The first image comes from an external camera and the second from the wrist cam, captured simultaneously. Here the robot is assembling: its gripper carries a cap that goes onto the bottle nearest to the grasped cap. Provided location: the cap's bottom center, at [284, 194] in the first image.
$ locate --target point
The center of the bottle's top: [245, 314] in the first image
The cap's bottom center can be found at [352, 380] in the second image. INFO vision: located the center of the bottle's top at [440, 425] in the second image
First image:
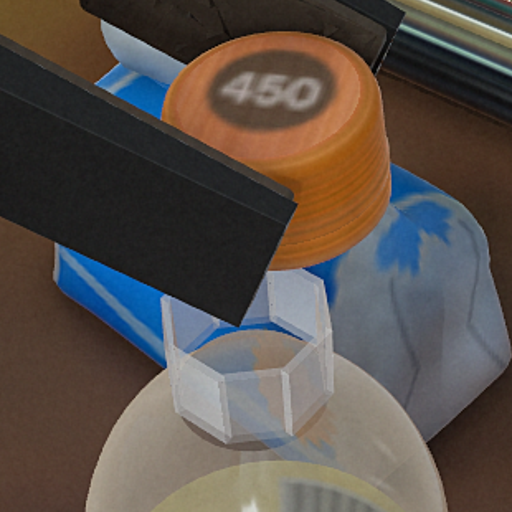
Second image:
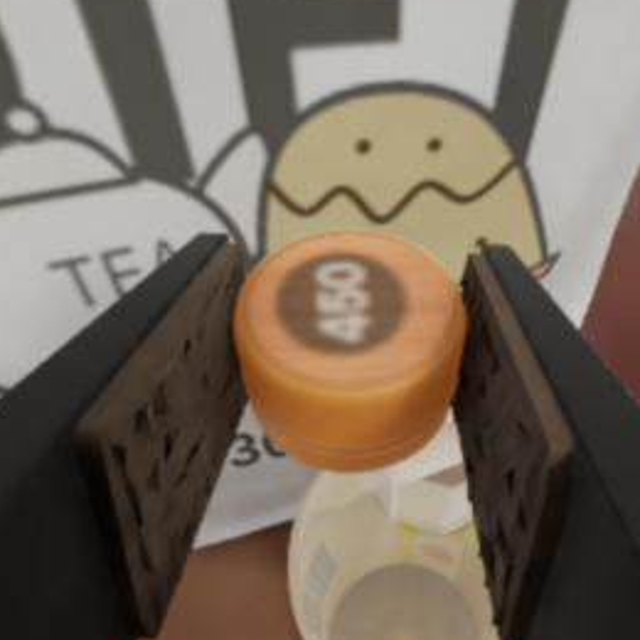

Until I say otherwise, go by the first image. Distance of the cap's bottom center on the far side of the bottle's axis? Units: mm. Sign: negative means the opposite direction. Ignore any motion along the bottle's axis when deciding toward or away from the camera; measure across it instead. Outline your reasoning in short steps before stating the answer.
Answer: The first image: bottom at [284, 194], bottle at [245, 314]
The second image: bottom at [352, 380], bottle at [440, 425]
Let g be the gap along the axis, d the offset away from the first image's camera, and s the offset to the right in the first image
s ≈ 7.2 mm
In the first image it looks 17.1 mm out along the axis: 0.66 g + 0.75 d - 0.02 s = 17.1
In the second image it looks 4.6 mm out along the axis: 0.56 g - 0.5 d + 0.66 s = 4.6
Solving: g = 11.3 mm, d = 13.0 mm
So: +13.0
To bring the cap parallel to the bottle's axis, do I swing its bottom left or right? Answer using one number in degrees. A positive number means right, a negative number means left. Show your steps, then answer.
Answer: Bottom at [284, 194]
10 mm back along its center line: [276, 143]
If it were straight, that would be at [281, 143]
The difference has a component of 5.2 px left
At about 7.0 px/mm, that's 5.2 / 7.0 = 0.7 mm
Its top leans asin(0.7 / 10) = 4° that way, so its bottom points right
So: -4
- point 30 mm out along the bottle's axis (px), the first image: [230, 163]
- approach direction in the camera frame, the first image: [0.02, 0.61, 0.79]
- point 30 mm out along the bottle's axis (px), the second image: [460, 299]
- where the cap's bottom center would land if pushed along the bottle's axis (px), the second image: [354, 421]
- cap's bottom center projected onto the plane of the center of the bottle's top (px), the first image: [287, 247]
